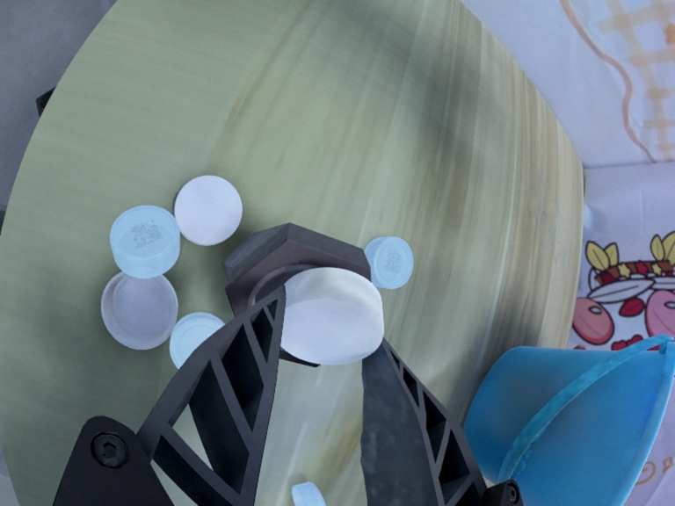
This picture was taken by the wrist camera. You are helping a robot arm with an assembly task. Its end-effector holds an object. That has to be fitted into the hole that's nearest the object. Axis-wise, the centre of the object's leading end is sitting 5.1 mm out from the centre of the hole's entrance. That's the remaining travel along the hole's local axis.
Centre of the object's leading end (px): [329, 306]
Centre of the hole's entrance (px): [303, 314]
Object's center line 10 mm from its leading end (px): [328, 331]
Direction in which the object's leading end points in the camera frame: [0.03, -0.61, 0.79]
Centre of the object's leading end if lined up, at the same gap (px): [303, 323]
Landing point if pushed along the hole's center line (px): [328, 297]
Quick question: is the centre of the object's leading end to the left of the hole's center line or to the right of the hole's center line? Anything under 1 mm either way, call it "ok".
Right
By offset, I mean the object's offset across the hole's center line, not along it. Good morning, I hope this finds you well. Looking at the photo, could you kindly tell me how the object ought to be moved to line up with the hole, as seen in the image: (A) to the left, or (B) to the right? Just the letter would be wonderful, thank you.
A
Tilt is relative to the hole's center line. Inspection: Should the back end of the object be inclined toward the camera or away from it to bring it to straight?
The back end should be inclined 12° toward the camera.
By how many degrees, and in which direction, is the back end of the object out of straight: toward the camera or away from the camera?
12°, away from the camera
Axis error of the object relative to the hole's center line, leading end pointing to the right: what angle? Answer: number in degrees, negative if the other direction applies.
+7
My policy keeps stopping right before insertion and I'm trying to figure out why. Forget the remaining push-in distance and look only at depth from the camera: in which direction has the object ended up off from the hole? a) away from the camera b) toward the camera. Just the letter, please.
b
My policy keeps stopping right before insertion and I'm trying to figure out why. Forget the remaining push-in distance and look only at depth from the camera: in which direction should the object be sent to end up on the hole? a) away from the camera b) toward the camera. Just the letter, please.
a
